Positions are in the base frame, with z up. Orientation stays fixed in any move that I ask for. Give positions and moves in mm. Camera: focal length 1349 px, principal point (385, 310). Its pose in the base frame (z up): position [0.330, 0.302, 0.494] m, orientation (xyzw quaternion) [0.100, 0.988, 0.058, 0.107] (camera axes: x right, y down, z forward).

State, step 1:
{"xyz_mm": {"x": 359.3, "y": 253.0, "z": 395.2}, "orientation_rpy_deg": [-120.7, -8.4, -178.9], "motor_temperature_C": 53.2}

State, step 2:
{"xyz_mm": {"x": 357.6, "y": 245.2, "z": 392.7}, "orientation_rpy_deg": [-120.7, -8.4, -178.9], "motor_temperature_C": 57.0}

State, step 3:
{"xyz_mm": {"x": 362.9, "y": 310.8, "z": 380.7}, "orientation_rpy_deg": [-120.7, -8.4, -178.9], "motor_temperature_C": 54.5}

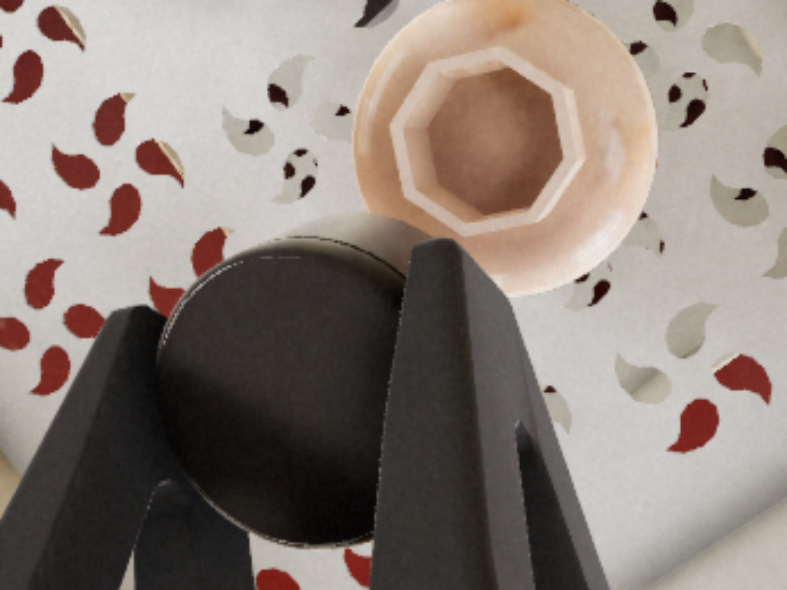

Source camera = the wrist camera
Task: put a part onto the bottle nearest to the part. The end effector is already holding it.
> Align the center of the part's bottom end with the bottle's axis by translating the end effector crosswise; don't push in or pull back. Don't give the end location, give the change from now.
{"x": -11.1, "y": -16.9, "z": 0.0}
